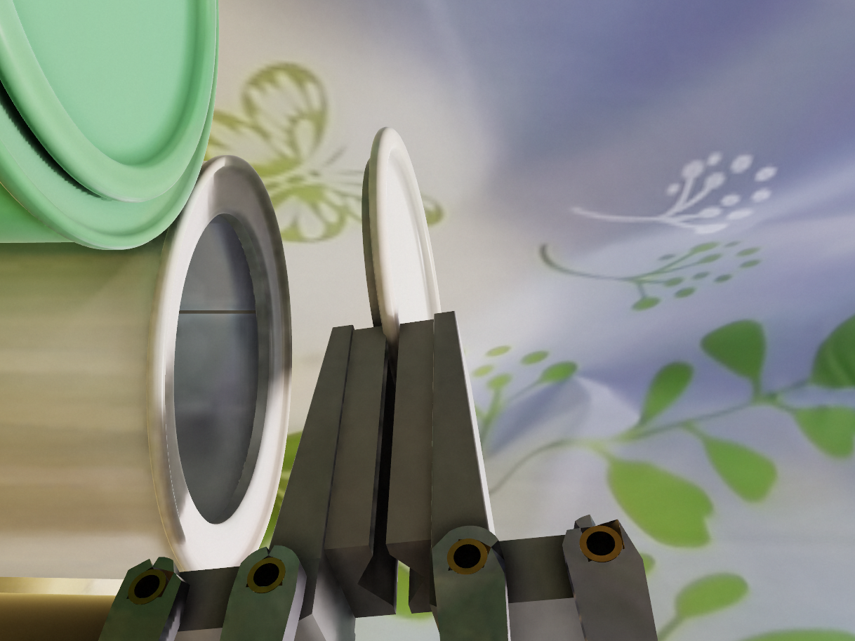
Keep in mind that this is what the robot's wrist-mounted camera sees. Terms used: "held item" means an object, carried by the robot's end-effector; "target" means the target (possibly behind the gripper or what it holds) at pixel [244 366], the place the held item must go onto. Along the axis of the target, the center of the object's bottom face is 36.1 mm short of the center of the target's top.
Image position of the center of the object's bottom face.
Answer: [396, 294]
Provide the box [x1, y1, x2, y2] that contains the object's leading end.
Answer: [361, 156, 423, 432]
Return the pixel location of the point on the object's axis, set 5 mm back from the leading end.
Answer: [414, 291]
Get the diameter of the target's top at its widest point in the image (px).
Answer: 432 px
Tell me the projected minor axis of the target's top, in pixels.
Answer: 130 px
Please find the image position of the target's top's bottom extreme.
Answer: [242, 577]
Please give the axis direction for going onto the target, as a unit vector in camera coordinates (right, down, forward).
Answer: [-1.00, 0.00, 0.07]
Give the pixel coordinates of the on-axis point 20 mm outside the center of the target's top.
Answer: [324, 366]
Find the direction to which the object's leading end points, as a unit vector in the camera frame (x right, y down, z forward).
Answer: [-0.98, 0.14, 0.14]
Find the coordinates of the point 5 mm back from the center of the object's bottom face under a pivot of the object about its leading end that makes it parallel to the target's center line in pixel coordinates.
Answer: [415, 294]
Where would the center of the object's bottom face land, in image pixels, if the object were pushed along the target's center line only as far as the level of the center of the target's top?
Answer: [264, 294]
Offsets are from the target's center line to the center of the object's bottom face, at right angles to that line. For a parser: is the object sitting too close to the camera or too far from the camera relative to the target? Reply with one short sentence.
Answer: It is too far from the camera.
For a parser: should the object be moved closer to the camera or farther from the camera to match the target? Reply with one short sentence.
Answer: It should be moved closer to the camera.
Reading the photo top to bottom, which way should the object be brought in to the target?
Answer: Toward the bottom
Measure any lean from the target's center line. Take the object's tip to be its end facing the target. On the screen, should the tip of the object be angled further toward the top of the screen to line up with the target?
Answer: Yes
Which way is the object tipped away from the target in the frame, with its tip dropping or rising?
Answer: dropping
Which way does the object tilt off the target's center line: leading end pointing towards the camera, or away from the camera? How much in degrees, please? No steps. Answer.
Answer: Away, 4 deg
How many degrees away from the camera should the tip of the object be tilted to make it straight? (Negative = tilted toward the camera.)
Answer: -4°
